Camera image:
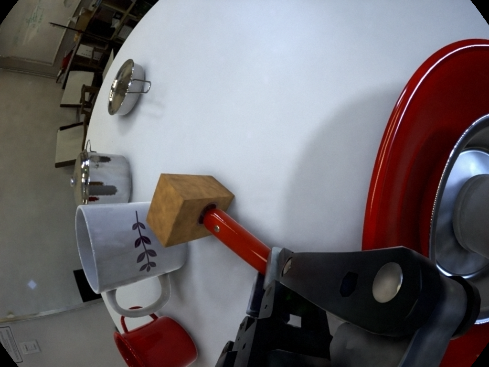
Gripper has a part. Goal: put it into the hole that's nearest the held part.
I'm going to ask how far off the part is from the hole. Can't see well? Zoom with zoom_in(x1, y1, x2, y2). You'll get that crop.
zoom_in(180, 180, 280, 280)
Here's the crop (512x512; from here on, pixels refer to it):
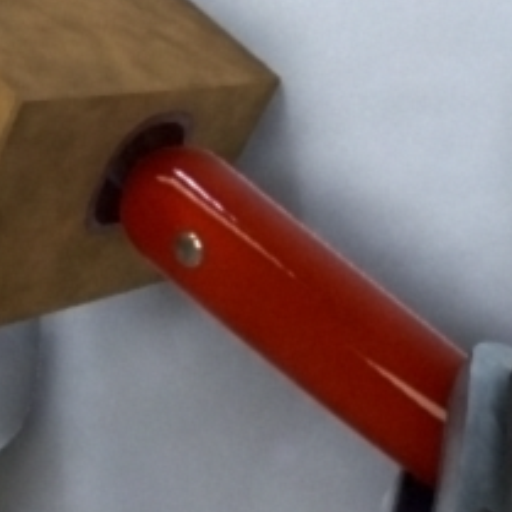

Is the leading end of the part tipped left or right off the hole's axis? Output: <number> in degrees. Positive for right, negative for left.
-4

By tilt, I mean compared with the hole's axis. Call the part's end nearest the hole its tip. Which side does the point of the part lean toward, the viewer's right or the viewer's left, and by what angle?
The viewer's left, 4°

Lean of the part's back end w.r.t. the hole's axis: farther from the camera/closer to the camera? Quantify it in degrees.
Closer, 4°

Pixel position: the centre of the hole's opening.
(139, 174)

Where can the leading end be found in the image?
(141, 174)

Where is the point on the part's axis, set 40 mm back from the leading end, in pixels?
(347, 342)

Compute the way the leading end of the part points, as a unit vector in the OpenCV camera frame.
[-0.74, -0.47, 0.49]

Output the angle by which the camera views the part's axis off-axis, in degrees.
57°

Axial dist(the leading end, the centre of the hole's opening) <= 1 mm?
Yes

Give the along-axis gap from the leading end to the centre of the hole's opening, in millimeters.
0.1 mm

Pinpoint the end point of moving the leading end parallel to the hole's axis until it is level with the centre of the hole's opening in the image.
(140, 174)

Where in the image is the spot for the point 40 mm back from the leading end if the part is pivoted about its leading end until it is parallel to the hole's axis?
(335, 363)

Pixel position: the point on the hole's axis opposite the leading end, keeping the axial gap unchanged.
(140, 175)
